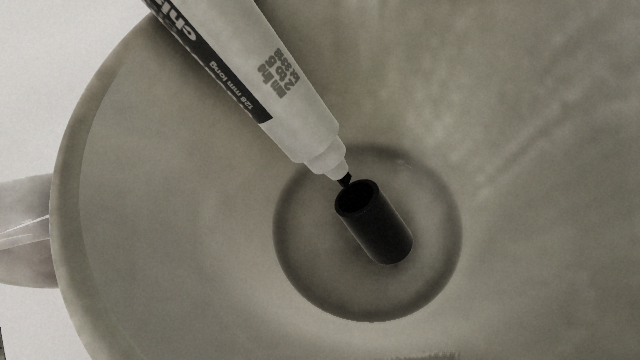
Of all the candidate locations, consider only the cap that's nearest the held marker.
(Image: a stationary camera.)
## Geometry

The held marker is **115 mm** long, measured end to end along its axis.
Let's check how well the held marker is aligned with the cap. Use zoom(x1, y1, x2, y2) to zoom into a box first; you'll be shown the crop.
zoom(270, 110, 430, 270)
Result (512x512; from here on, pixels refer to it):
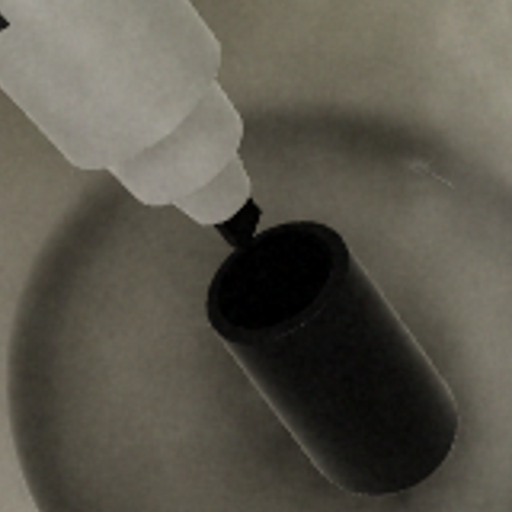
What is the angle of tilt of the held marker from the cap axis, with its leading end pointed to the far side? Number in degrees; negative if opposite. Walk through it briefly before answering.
If it were straight, the held marker would be seen about 52° from end-on
It's seen about 52° from end-on
Its back end leans 52 - 52 = 0°
Answer: 0
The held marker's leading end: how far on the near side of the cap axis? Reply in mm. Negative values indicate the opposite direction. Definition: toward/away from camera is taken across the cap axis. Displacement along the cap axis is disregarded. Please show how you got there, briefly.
Leading end at (248, 239), cap at (273, 278)
Gap along the axis ≈ 6.4 mm
Pushed straight in, it lands at (275, 278)
Its miss has a component of 1.4 px to the near side
Scale that way ≈ 6.28 px/mm
Offset = 1.4 / 6.28 = 0.2 mm
Answer: 0.2
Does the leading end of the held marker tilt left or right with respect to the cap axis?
Right
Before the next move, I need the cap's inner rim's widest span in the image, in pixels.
126
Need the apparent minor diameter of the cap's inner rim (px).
82
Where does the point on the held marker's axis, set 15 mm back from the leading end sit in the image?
(166, 138)
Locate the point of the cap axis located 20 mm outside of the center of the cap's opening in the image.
(179, 144)
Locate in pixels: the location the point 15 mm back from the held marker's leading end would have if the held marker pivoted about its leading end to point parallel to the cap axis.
(173, 132)
